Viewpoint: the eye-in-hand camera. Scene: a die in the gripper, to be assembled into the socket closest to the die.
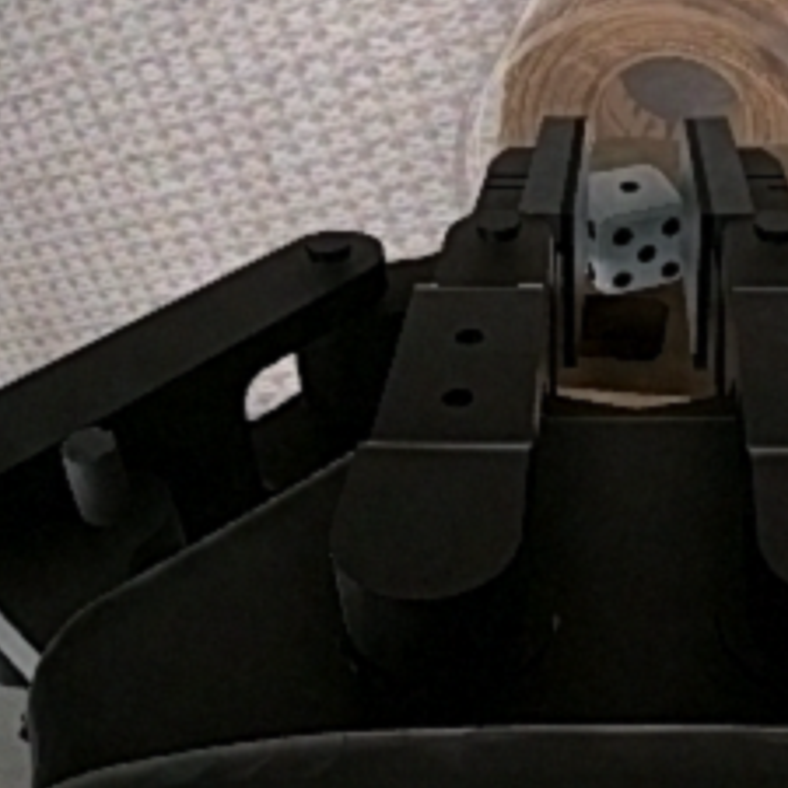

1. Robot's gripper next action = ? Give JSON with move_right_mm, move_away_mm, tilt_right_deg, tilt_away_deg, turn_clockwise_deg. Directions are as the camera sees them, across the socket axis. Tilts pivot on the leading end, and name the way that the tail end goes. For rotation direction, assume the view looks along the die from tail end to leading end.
{"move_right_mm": -2.3, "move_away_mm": -9.5, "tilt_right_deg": 0, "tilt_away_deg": 1, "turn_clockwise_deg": 27}
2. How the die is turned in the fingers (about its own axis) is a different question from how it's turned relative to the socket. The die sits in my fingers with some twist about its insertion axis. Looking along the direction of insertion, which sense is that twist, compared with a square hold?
Counterclockwise
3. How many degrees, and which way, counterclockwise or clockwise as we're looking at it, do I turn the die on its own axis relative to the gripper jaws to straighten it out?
21 degrees clockwise
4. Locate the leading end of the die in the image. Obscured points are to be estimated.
(628, 268)
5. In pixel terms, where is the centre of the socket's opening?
(614, 326)
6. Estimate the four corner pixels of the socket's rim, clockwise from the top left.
(572, 292), (670, 299), (660, 362), (554, 353)
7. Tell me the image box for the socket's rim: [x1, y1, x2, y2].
[554, 292, 670, 362]
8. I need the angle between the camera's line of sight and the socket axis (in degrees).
52°
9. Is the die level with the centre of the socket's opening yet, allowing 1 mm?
no
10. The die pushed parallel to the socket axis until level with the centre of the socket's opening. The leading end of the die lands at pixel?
(628, 290)
